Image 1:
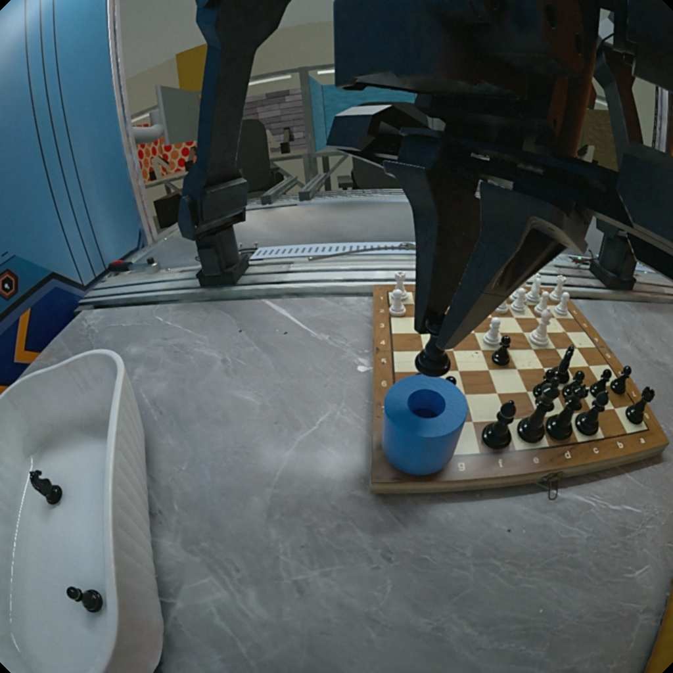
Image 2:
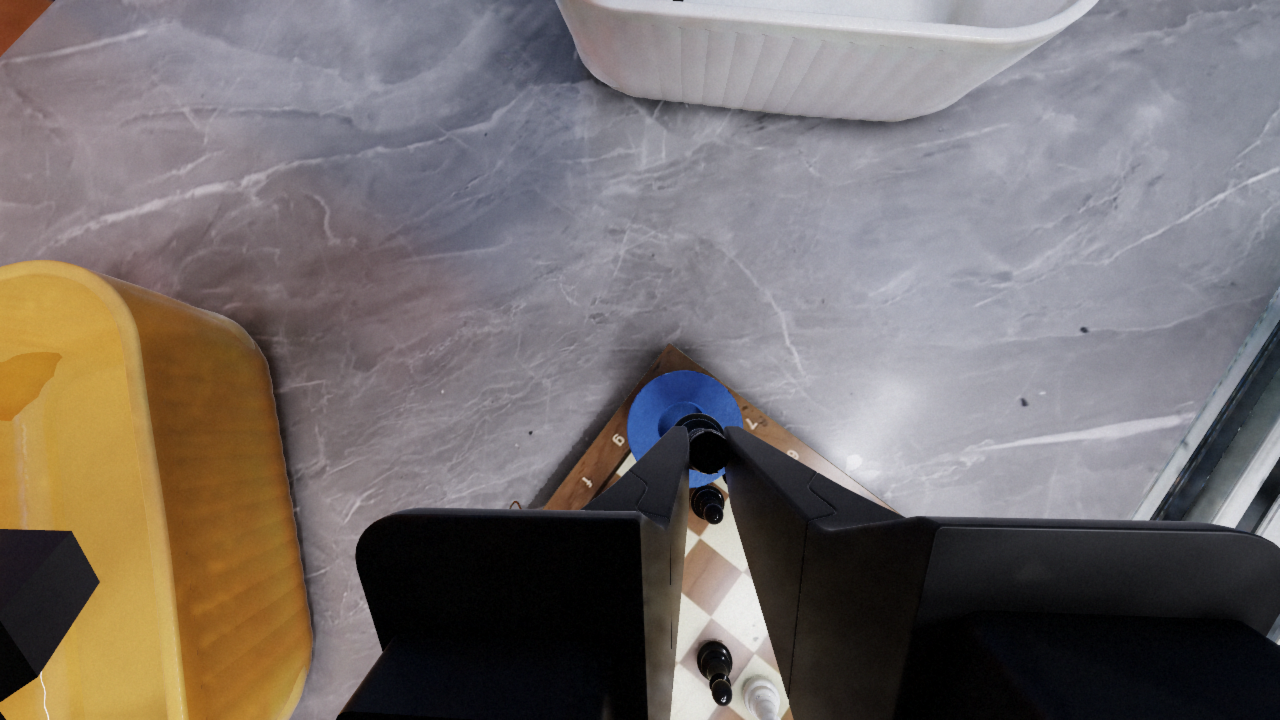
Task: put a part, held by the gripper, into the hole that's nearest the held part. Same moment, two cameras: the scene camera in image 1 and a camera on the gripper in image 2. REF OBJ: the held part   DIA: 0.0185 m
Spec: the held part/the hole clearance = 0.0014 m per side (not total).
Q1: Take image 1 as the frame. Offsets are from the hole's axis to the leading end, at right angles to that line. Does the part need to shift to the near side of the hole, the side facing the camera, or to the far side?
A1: near
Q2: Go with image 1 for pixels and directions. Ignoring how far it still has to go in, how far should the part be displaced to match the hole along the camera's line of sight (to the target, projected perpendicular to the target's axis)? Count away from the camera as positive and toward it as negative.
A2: -3 mm
